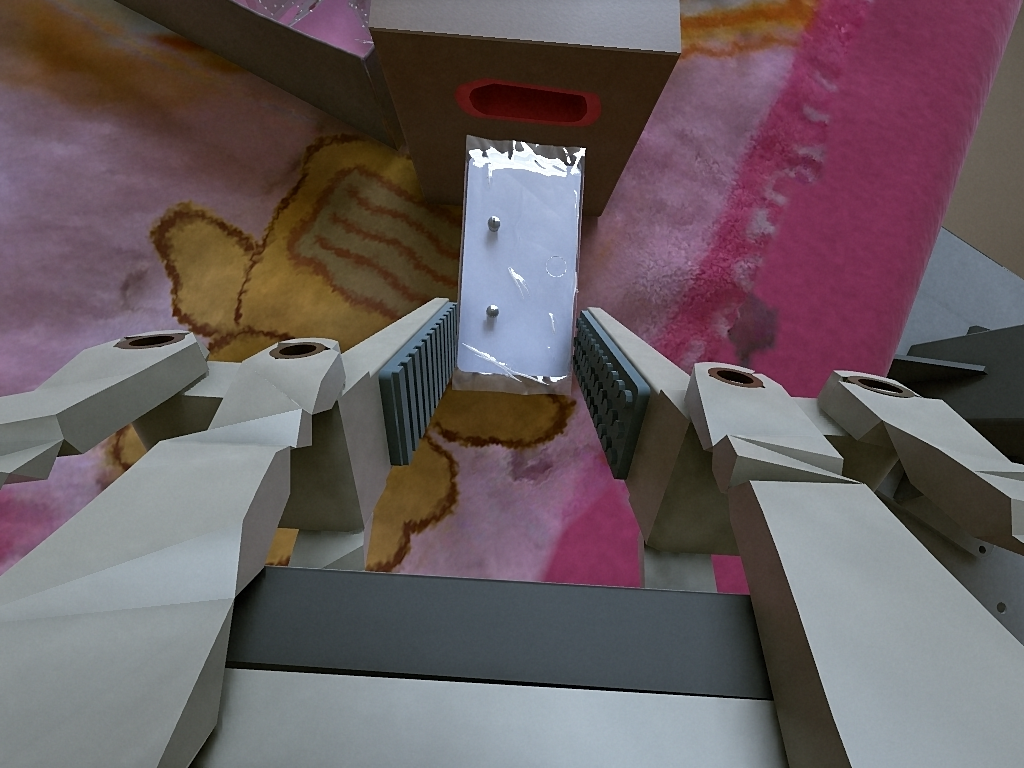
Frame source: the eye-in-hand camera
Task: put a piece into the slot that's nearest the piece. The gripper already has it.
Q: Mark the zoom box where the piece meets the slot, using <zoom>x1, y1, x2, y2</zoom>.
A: <zoom>190, 0, 820, 630</zoom>
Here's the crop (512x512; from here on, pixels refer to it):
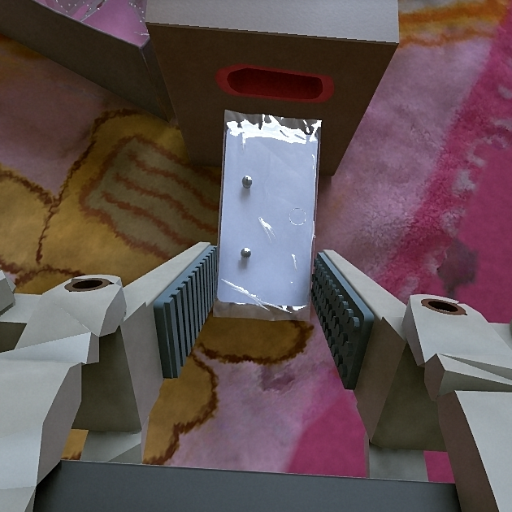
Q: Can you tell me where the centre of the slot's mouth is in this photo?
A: (275, 84)
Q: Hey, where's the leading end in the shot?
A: (273, 115)
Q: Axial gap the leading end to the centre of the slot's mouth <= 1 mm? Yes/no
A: no
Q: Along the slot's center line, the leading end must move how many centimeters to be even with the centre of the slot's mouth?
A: 2.18 cm
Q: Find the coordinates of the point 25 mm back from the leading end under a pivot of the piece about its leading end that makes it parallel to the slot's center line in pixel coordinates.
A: (271, 174)
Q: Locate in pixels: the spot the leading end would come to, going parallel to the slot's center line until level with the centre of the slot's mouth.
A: (275, 66)
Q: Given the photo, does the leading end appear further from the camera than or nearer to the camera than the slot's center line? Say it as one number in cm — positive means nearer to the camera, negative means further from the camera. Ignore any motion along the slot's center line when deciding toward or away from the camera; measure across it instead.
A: 0.72
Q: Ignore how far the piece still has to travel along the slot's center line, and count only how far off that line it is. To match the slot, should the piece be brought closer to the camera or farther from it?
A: Farther
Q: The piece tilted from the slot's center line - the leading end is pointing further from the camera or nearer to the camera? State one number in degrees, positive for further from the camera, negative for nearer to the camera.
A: -7.1
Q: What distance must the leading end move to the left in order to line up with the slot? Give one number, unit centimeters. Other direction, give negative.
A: -0.03
